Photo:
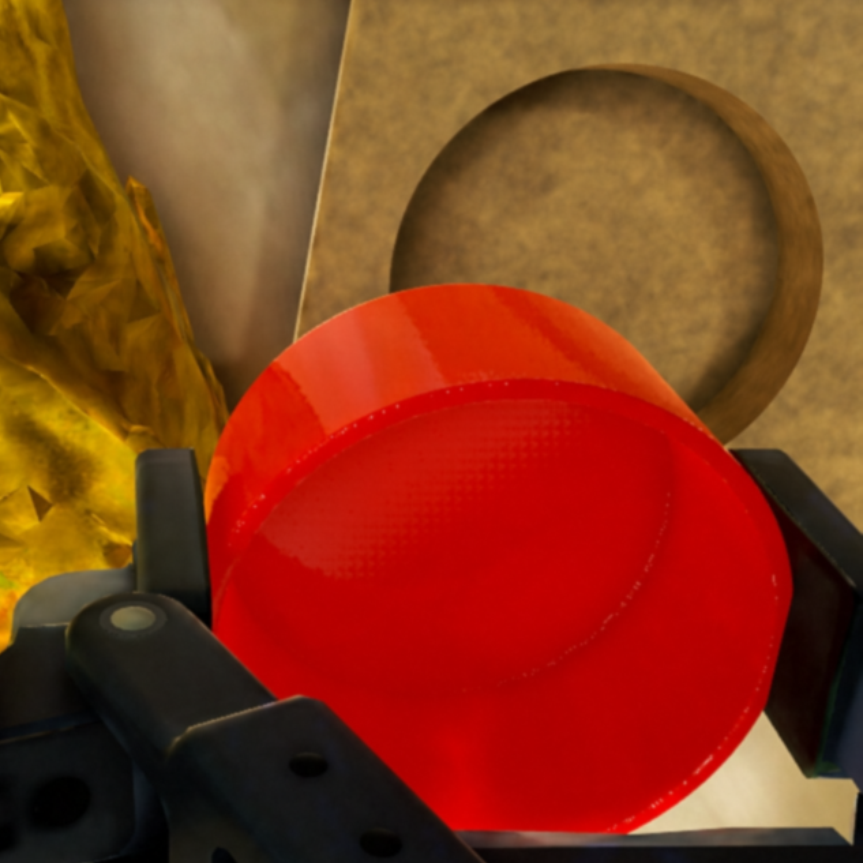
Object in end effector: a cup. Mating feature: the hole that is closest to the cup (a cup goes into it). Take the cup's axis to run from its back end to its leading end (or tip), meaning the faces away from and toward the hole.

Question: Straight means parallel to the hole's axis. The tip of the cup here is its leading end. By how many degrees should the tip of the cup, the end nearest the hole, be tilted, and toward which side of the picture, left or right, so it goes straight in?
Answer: 4.4° to the right
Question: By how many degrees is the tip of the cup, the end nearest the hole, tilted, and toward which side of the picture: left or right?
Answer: 4.4° to the left
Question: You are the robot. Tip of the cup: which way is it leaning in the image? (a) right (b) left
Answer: b
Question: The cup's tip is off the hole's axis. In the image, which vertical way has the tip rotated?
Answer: Up
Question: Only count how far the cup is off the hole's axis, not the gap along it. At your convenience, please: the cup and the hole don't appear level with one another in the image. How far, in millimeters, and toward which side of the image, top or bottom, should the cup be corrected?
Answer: Toward the top, 24 mm
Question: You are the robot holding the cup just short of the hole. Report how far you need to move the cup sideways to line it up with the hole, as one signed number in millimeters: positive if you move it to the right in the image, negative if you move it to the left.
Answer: +26 mm
